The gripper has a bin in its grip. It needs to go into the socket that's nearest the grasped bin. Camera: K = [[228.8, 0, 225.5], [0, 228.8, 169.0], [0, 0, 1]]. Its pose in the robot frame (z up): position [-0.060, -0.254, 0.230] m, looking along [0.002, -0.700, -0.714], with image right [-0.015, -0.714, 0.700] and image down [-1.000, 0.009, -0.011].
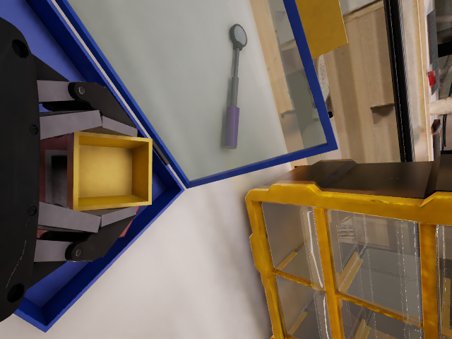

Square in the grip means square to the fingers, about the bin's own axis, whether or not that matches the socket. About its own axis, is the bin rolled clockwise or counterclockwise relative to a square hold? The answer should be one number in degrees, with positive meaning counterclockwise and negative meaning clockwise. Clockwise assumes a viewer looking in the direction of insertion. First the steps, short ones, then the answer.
Across its leading end, its midline runs from (105, 203) to (105, 139)
Square in the fingers, that would run from (105, 203) to (105, 139)
So it's rolled about 0°
So: 0
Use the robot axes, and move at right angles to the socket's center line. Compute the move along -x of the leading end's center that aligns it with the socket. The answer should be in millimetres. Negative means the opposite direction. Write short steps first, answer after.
Move right ≈ -3.9 mm, along [-0.02, -1.00, 0.00]
Move down in the image ≈ 11.6 mm, along [-1.00, 0.02, 0.00]
x: -3.9 × -0.02 + 11.6 × -1.0 = -11.5 mm
So: 11.5
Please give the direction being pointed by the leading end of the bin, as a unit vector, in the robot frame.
[0.00, -0.07, -1.00]
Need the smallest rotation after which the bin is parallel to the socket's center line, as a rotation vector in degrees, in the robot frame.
[4, 0, 0]
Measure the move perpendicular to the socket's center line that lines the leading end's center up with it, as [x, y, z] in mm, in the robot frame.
[-11.5, 4.1, 0.0]
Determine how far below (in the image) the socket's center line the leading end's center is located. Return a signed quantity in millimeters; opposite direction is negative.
-11.6
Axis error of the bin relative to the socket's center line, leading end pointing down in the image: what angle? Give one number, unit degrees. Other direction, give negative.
0
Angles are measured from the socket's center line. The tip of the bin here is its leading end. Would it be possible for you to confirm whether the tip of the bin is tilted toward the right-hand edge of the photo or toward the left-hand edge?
It is tilted toward the right-hand edge.
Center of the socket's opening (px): (89, 186)
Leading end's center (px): (105, 171)
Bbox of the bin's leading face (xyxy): [66, 136, 138, 206]
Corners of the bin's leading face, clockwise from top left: (67, 136), (138, 142), (137, 200), (66, 206)
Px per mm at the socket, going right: 1.4
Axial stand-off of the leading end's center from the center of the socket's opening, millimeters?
Can't tell exactly when looking along the axis: roughly 13 to 35 mm. A look from the side would help.
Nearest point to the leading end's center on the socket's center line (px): (99, 187)
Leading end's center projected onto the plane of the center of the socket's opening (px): (95, 171)
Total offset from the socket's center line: 12.3 mm
